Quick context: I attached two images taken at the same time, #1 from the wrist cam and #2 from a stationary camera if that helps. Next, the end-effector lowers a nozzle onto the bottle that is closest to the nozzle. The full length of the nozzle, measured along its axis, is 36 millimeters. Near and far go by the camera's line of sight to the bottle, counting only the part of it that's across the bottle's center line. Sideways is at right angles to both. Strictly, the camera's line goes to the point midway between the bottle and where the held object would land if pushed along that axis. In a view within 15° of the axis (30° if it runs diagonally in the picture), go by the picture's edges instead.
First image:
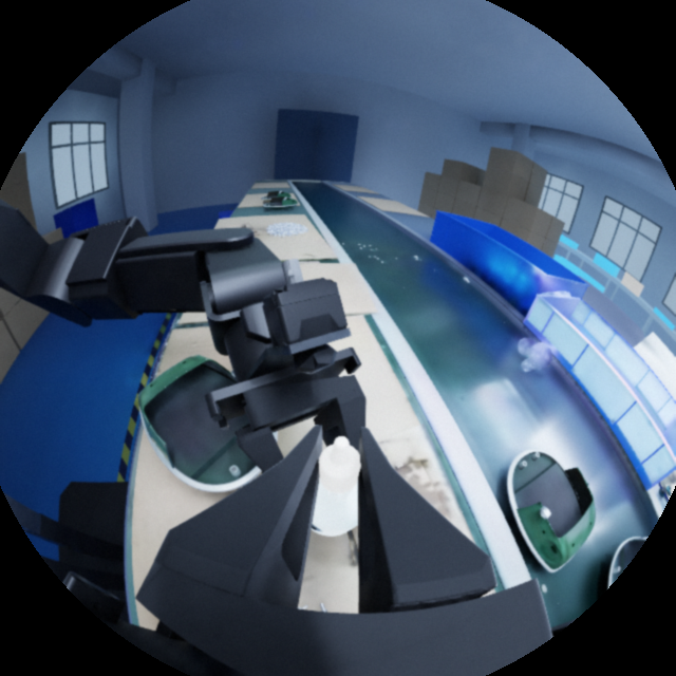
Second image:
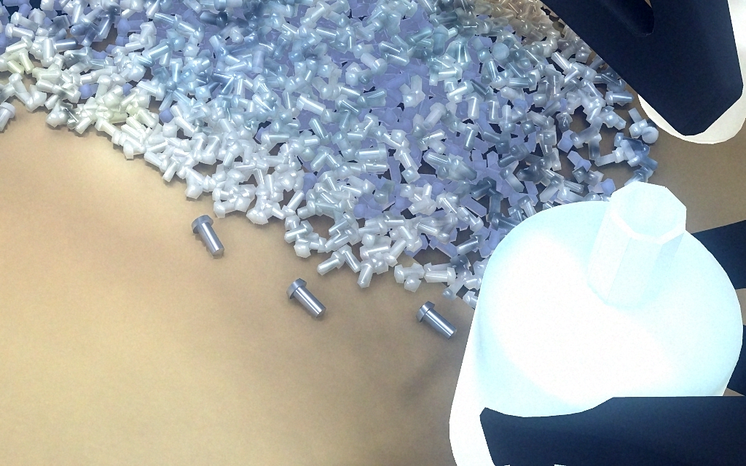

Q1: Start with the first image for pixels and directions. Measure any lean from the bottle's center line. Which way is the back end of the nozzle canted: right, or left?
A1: It's canted left.

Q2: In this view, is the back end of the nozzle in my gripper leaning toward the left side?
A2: Yes

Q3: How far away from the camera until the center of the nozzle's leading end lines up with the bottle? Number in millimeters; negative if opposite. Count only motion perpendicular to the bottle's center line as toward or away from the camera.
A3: 4.2

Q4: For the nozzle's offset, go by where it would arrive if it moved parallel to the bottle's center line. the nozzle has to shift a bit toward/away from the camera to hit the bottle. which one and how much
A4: away, 4.2 mm
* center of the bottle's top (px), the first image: [342, 483]
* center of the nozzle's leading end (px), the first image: [339, 475]
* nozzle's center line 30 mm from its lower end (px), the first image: [338, 447]
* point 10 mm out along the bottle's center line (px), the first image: [344, 477]
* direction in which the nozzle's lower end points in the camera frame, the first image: [0.00, 0.77, 0.64]
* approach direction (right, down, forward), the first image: [-0.10, 0.77, 0.64]
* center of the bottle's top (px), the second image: [648, 212]
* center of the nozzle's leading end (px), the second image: [690, 102]
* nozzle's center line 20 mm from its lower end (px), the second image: [736, 8]
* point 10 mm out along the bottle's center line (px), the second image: [663, 172]
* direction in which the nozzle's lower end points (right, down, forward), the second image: [-0.22, 0.64, 0.74]
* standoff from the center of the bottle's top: 21.5 mm
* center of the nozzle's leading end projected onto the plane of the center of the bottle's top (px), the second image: [657, 191]
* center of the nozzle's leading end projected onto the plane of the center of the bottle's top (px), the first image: [334, 488]
